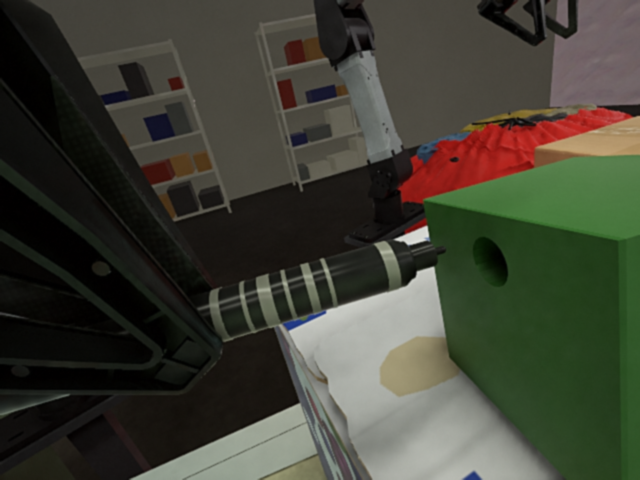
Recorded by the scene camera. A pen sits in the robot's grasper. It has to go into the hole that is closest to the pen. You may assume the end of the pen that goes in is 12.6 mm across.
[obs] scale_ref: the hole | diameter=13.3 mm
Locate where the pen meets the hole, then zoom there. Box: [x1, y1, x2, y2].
[280, 70, 590, 380]
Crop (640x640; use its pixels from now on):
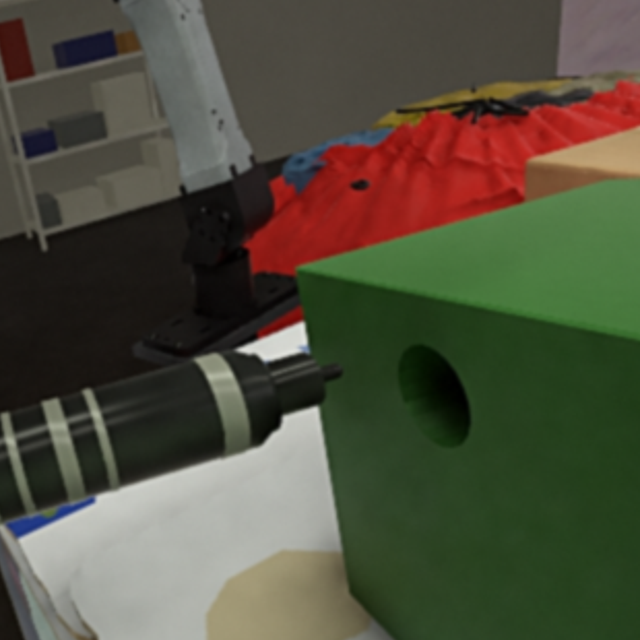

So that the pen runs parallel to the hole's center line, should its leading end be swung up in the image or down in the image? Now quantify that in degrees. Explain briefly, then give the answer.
Leading end at x=342, y=369
30 mm back along its center line: x=112, y=436
If it were straight, that would be at x=112, y=437
The difference has a component of 0.8 px up in the image
At about 8.37 px/mm, that's 0.8 / 8.37 = 0.1 mm
Its tail end leans asin(0.1 / 30) = 0° that way
=> 0°

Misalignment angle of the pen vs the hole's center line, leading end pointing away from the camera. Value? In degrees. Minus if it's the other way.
0

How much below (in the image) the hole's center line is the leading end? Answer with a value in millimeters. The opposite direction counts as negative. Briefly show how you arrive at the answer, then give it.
Leading end at x=342, y=369, hole at x=431, y=396
Gap along the axis ≈ 9.4 mm
Pushed straight in, it lands at x=410, y=348
Its miss has a component of 51.5 px up in the image
Scale that way ≈ 8.16 px/mm
Offset = 51.5 / 8.16 = 6.3 mm
=> -6.3
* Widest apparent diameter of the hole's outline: 111 px
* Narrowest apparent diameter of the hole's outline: 60 px
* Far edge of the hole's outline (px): x=403, y=402
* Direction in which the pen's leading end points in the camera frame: [0.96, -0.27, 0.09]
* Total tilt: 0°
